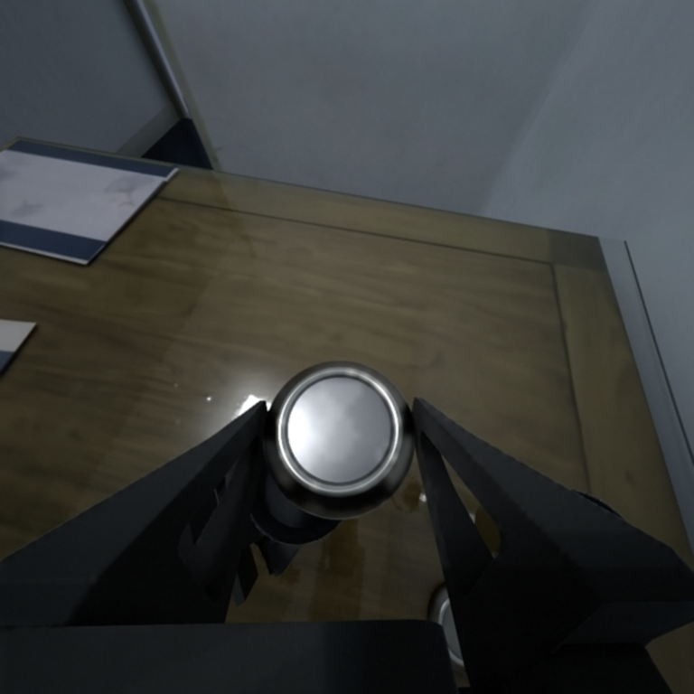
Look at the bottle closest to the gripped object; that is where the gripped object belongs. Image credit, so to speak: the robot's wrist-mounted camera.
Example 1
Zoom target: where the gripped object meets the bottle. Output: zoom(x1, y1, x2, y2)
zoom(130, 300, 460, 630)
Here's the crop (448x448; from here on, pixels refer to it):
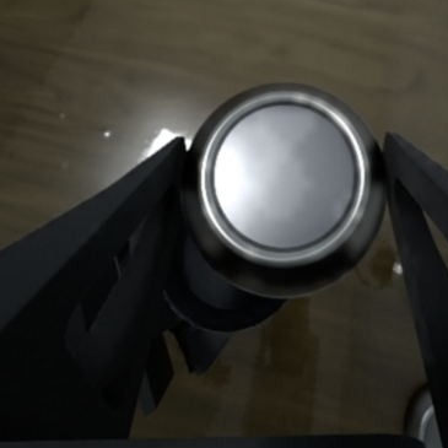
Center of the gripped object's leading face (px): (284, 178)
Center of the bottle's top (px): (231, 236)
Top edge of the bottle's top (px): (237, 156)
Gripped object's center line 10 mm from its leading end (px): (284, 170)
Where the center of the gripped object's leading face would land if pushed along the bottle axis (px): (285, 188)
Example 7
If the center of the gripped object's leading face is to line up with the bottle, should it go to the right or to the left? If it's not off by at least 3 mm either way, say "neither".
Left
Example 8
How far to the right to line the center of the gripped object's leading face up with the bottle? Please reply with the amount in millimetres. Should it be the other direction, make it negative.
-20.3
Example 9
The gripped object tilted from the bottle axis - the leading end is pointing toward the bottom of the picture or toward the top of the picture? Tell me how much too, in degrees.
4 degrees down
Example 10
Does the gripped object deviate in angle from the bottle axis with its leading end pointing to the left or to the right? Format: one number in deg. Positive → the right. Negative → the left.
0
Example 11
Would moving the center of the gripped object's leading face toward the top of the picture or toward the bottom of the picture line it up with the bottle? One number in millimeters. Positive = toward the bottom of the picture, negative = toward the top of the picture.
17.2
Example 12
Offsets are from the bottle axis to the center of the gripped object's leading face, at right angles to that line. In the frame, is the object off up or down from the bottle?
up
